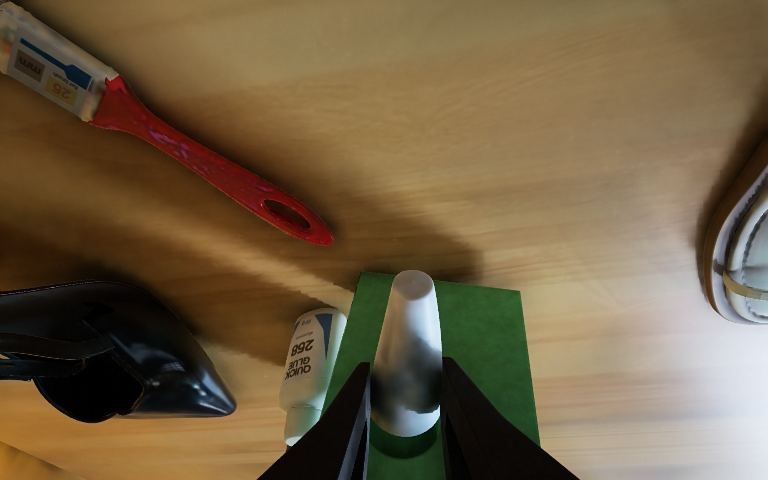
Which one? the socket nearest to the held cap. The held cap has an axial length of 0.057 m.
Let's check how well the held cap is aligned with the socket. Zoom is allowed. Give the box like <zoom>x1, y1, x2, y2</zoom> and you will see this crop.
<zoom>240, 210, 510, 480</zoom>
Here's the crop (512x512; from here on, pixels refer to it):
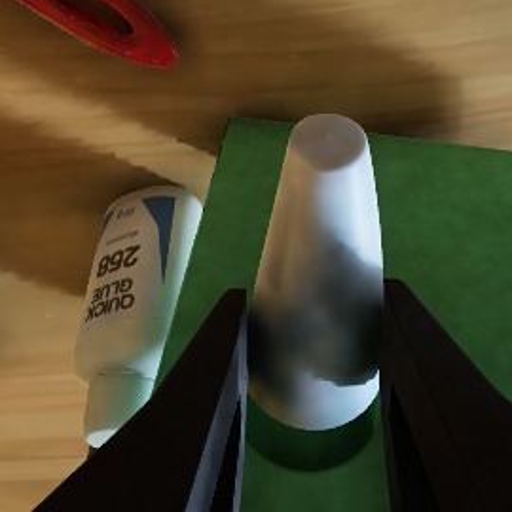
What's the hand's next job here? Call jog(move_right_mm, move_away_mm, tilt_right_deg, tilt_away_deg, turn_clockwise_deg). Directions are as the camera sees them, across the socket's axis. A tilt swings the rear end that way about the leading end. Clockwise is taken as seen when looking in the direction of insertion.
jog(-0.4, 5.6, 0, 0, 0)
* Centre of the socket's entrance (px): (305, 394)
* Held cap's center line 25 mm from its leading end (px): (317, 283)
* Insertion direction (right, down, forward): [-0.01, 0.74, 0.68]
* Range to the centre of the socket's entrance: 15.7 cm
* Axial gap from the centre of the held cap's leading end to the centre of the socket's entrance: 26.4 mm
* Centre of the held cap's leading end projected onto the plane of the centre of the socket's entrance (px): (305, 424)
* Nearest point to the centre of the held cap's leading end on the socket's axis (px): (311, 329)
